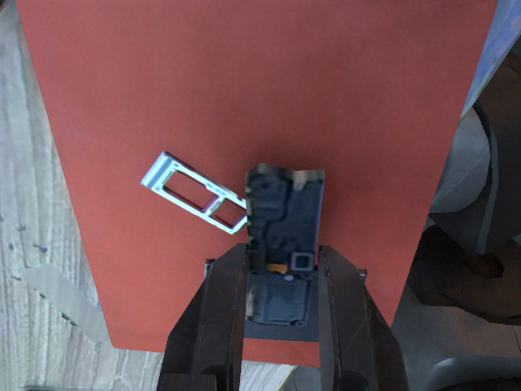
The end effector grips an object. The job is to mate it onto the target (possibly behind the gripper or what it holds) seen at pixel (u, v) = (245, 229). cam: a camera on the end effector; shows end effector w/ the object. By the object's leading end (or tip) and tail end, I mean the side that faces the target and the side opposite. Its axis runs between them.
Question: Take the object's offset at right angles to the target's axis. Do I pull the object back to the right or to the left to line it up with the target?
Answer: left
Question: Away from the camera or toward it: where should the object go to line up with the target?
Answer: Away from it
